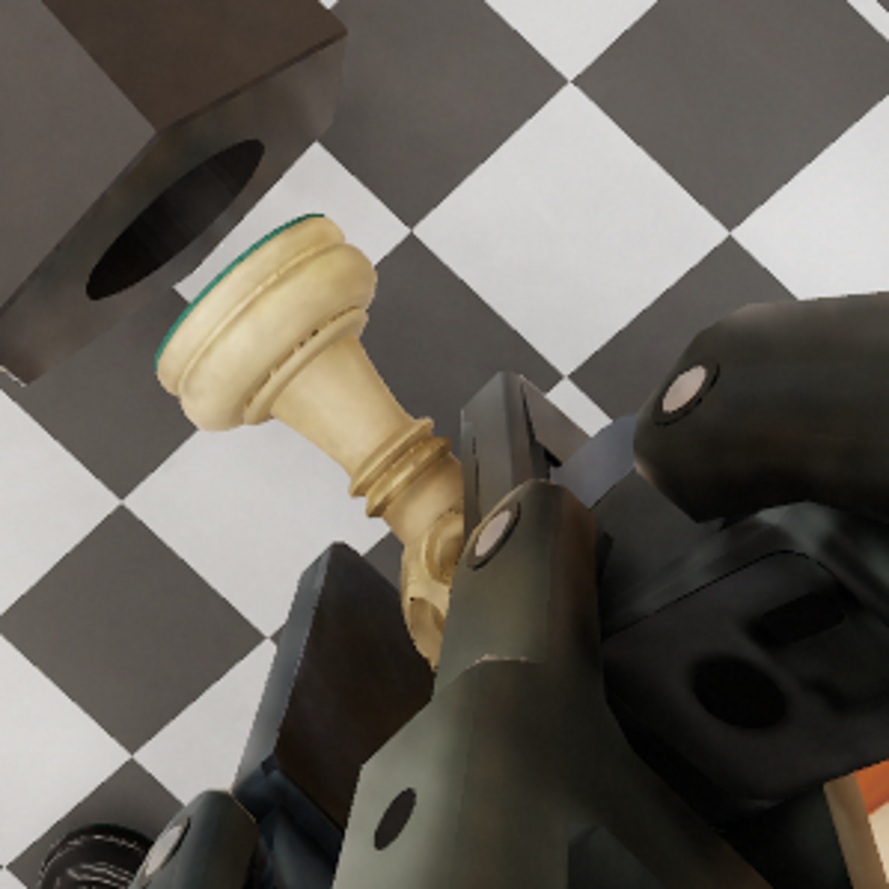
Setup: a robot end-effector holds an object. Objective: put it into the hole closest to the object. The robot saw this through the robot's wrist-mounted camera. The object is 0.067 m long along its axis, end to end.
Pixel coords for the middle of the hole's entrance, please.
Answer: (179, 218)
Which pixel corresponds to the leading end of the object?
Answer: (241, 292)
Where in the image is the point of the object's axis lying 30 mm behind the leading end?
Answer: (424, 500)
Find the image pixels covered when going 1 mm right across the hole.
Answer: 8.3
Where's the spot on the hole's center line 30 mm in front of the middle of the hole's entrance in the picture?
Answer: (349, 415)
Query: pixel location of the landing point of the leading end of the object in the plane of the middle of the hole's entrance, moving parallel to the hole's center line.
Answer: (178, 218)
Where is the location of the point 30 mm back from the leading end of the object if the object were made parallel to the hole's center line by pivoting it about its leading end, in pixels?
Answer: (422, 502)
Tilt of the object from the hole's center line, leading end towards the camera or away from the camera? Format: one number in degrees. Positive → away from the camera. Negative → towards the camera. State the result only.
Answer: +6
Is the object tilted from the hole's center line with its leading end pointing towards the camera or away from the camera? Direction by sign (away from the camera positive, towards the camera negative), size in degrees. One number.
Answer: +6
